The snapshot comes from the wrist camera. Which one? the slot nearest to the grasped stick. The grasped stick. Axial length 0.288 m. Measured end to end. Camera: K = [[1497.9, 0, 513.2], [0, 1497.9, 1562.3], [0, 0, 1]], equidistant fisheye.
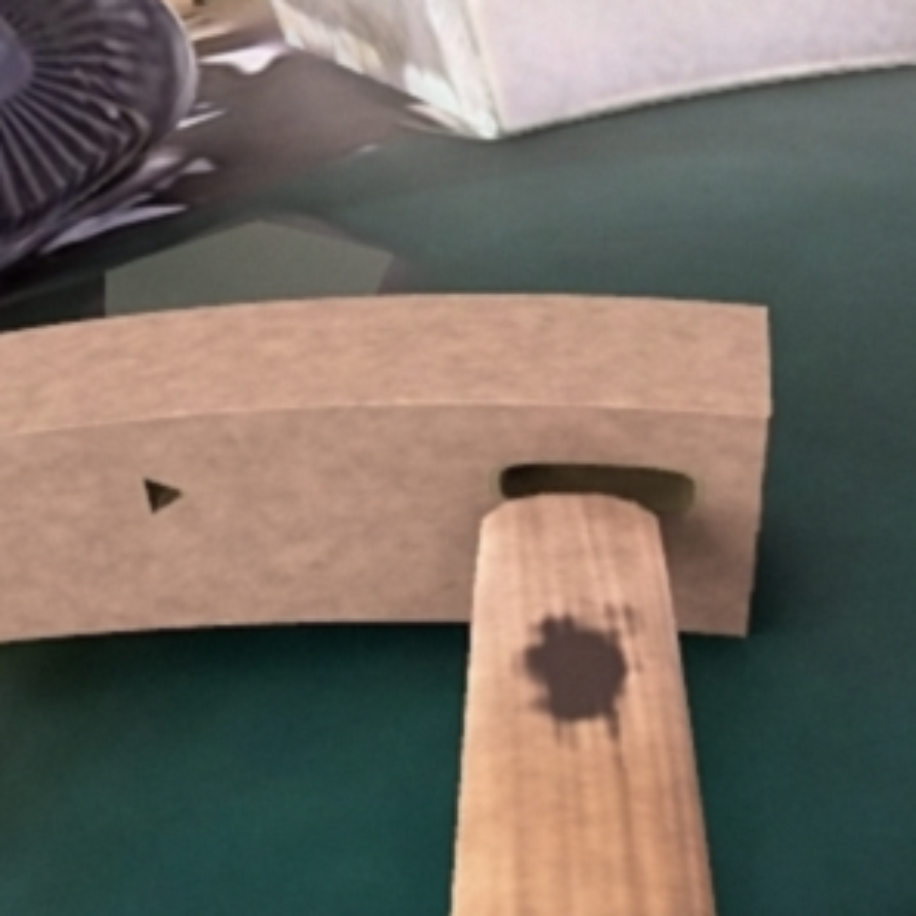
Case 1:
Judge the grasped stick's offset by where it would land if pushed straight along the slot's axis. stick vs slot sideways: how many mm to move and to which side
3.4 mm, right
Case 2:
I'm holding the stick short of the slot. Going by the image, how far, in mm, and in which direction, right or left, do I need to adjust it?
3.4 mm, right
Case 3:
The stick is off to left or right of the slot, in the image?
Left
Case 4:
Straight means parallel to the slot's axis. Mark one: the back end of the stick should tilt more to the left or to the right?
left
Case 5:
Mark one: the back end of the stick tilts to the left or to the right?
right
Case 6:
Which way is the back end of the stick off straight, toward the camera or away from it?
Toward the camera, by 2°.
